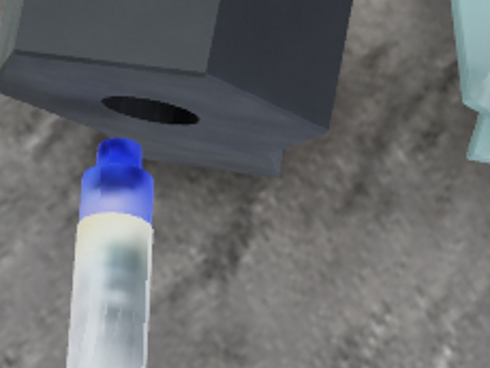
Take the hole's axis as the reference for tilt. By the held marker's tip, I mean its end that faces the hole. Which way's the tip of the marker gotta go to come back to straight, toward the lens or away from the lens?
Toward

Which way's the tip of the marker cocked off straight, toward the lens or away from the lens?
Away

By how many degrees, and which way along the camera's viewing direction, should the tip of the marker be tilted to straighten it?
19° toward the camera

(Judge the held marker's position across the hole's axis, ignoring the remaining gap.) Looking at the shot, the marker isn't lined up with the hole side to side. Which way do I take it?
Right

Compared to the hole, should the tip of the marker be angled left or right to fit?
Right.

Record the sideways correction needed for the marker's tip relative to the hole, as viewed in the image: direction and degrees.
Right, 7°
